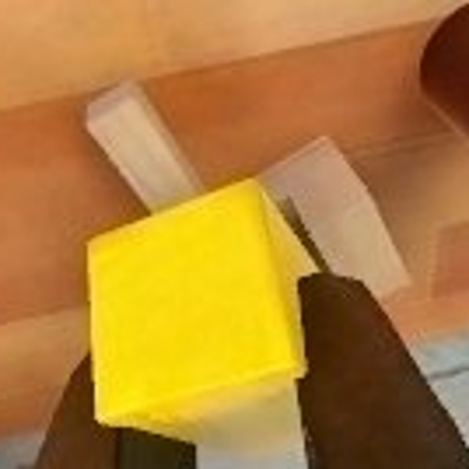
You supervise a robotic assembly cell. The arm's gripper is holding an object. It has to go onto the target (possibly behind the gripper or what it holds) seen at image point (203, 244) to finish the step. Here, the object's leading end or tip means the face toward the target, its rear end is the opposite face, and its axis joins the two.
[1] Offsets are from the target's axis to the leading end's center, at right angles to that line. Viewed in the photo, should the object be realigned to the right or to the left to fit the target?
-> Left
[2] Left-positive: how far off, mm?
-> -5.4 mm
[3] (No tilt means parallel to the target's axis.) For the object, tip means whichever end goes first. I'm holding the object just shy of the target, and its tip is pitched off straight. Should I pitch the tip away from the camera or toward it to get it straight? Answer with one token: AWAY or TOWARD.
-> AWAY
